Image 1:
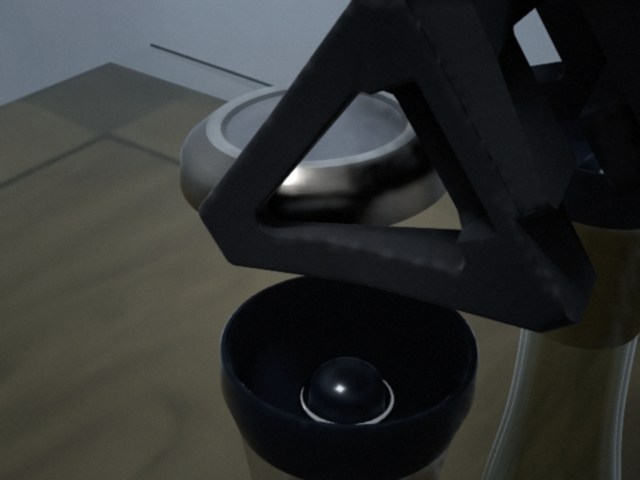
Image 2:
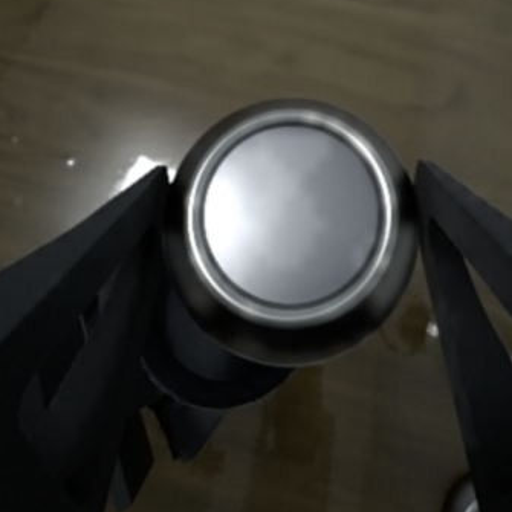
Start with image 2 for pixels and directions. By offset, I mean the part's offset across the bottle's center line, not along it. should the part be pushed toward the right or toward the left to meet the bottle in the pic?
toward the left
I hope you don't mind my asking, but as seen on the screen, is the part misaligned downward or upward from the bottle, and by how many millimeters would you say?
Upward, 17.2 mm
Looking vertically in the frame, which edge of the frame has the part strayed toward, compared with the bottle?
The top edge
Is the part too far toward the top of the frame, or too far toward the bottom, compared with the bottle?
Too far toward the top
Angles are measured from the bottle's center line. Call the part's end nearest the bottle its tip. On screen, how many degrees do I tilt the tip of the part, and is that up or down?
4°, up
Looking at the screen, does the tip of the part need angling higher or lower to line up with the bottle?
Higher
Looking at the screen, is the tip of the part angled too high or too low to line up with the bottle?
Too low
